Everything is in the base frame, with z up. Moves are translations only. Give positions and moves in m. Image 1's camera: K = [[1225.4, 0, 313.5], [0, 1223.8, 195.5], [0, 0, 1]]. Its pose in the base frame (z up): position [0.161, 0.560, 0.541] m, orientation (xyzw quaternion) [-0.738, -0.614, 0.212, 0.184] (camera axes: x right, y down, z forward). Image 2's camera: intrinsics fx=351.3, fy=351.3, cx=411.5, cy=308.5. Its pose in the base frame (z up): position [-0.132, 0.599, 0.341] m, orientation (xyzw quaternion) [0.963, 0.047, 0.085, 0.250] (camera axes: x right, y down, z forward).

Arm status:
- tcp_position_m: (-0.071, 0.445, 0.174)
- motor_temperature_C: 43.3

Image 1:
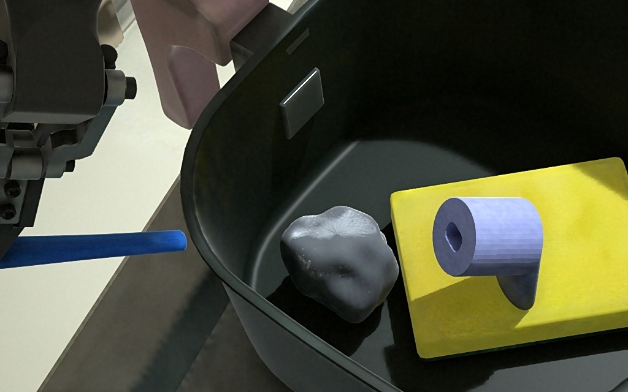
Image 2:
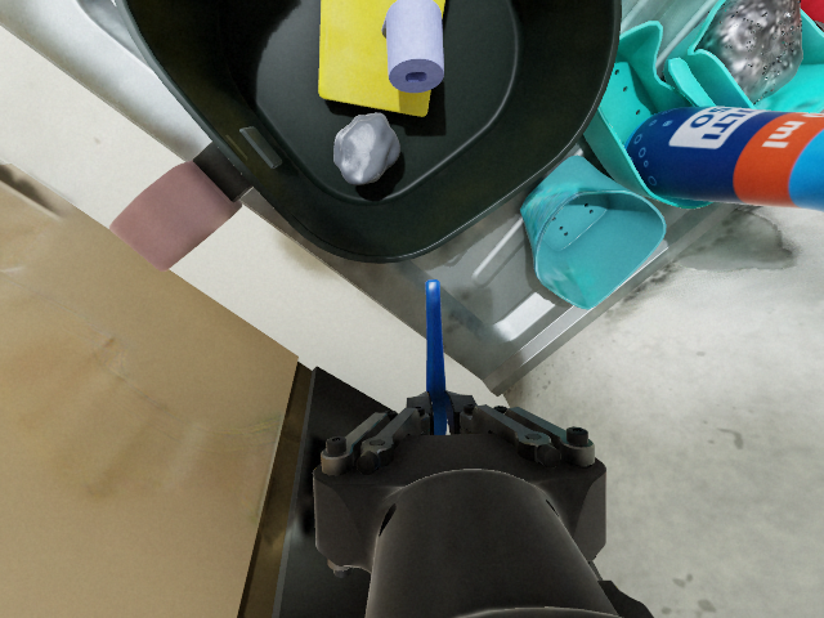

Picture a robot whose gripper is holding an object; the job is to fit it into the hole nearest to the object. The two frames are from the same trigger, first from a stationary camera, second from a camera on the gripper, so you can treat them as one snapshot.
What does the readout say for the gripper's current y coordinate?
0.445 m
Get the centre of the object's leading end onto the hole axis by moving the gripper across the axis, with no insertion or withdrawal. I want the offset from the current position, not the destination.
(-0.003, -0.002, -0.004)
